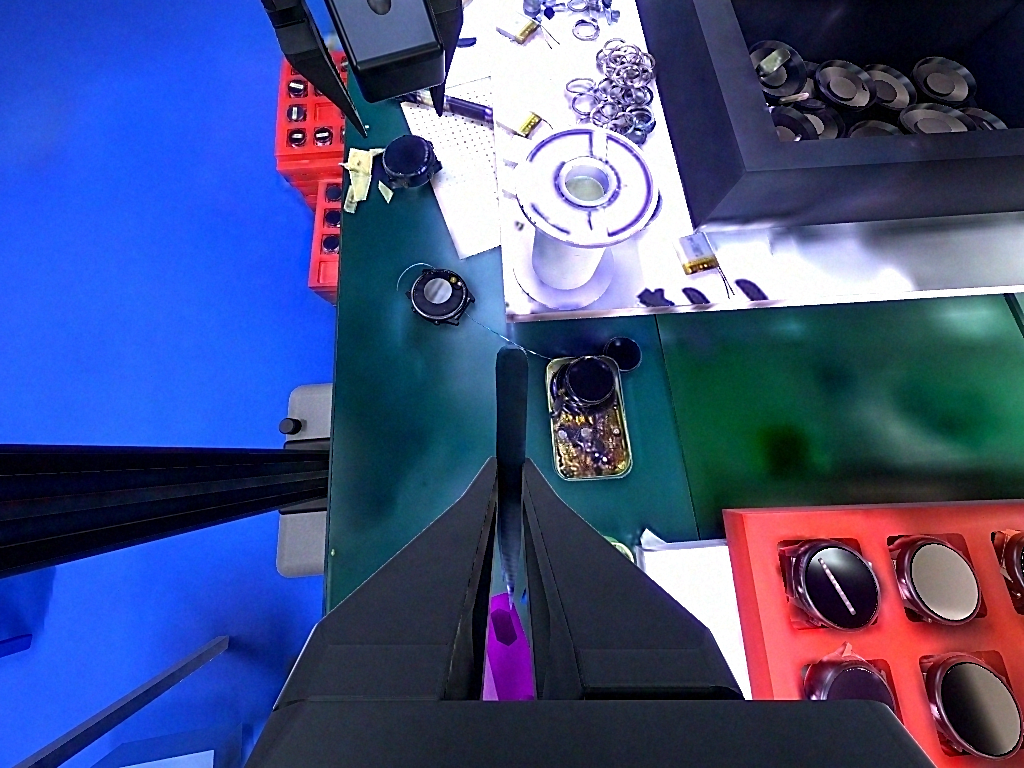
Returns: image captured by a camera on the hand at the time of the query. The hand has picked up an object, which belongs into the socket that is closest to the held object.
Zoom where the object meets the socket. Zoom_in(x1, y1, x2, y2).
zoom_in(400, 460, 610, 670)
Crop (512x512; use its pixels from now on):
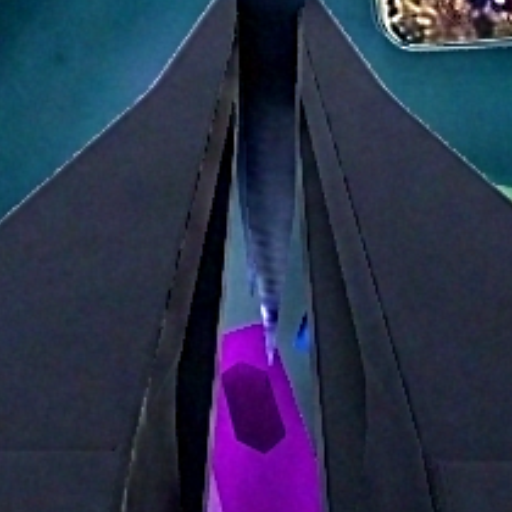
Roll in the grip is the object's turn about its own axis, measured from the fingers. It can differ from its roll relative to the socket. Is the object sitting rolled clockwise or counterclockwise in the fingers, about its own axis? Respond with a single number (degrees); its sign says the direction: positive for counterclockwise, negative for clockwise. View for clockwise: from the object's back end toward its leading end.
+17
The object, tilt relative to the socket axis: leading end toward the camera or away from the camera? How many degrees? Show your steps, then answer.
If it were straight, the object would be seen about 39° from end-on
It's seen about 23° from end-on
Its back end leans 39 - 23 = 16° toward the camera, so its leading end points away from the camera
Answer: away, 16°
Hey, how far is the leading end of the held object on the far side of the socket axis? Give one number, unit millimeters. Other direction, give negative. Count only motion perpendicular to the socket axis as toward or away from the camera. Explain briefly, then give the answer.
Leading end at (260, 327), socket at (252, 405)
Gap along the axis ≈ 10.1 mm
Pushed straight in, it lands at (259, 363)
Its miss has a component of 42.2 px away from the camera
Scale that way ≈ 4.89 px/mm
Offset = 42.2 / 4.89 = 8.6 mm
Answer: +8.6
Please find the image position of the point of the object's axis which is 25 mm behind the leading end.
(262, 264)
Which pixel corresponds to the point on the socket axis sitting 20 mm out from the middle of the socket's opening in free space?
(254, 330)
